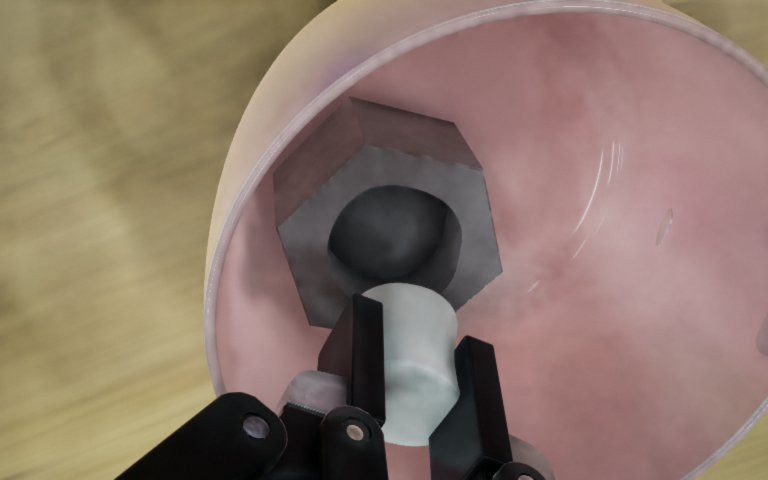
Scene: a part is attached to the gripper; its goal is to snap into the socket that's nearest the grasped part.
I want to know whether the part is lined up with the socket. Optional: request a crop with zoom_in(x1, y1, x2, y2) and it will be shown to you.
zoom_in(170, 70, 580, 480)
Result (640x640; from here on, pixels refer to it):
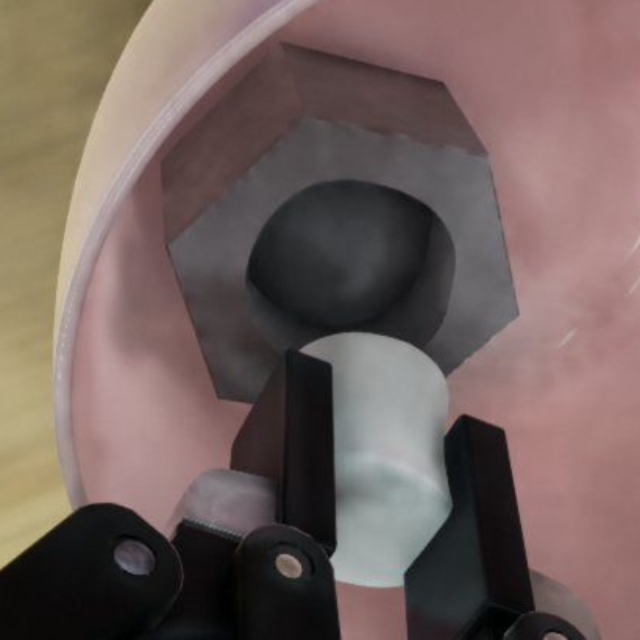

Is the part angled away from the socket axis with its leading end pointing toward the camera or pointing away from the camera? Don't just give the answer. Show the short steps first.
Leading end at (358, 392)
20 mm back along its center line: (356, 486)
If it were straight, that would be at (379, 467)
The difference has a component of 14.1 px away from the camera
At about 5.39 px/mm, that's 14.1 / 5.39 = 2.6 mm
Its tail end leans asin(2.6 / 20) = 7° that way, so its leading end points toward the camera
So: Toward

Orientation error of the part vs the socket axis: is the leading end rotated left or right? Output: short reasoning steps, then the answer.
Leading end at (358, 392)
20 mm back along its center line: (356, 486)
If it were straight, that would be at (379, 467)
The difference has a component of 27.9 px left
At about 6.79 px/mm, that's 27.9 / 6.79 = 4.1 mm
Its tail end leans asin(4.1 / 20) = 12° that way, so its leading end points right
So: Right

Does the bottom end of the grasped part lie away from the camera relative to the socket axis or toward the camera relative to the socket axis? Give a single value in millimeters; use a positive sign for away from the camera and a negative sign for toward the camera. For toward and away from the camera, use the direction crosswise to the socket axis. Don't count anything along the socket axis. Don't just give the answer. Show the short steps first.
Leading end at (358, 392), socket at (349, 282)
Gap along the axis ≈ 6.4 mm
Pushed straight in, it lands at (352, 370)
Its miss has a component of 85.7 px away from the camera
Scale that way ≈ 5.26 px/mm
Offset = 85.7 / 5.26 = 16.3 mm
So: 16.3
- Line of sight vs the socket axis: 30 degrees
